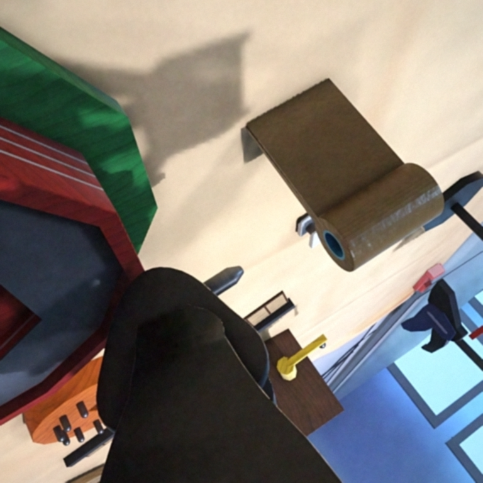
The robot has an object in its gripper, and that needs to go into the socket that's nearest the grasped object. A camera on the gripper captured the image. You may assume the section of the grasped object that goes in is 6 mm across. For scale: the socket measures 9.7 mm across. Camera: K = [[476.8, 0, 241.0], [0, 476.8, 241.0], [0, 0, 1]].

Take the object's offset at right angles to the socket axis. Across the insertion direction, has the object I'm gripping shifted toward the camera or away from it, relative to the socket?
It has shifted toward the camera.

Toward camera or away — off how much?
6 mm toward the camera.

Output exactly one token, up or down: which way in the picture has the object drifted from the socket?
up

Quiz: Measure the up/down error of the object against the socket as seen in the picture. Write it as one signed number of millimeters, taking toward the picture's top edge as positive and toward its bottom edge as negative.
+9 mm

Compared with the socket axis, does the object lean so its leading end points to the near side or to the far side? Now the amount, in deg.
Far side, 1 deg

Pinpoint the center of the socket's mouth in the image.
(333, 245)

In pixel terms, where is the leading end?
(242, 268)

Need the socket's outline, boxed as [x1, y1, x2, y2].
[325, 232, 343, 257]

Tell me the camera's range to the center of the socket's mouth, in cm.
16.3 cm

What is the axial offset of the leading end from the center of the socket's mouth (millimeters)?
32 mm

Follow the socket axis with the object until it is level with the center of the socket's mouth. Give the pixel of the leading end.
(323, 218)

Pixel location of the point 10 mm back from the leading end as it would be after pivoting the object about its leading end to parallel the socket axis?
(215, 285)
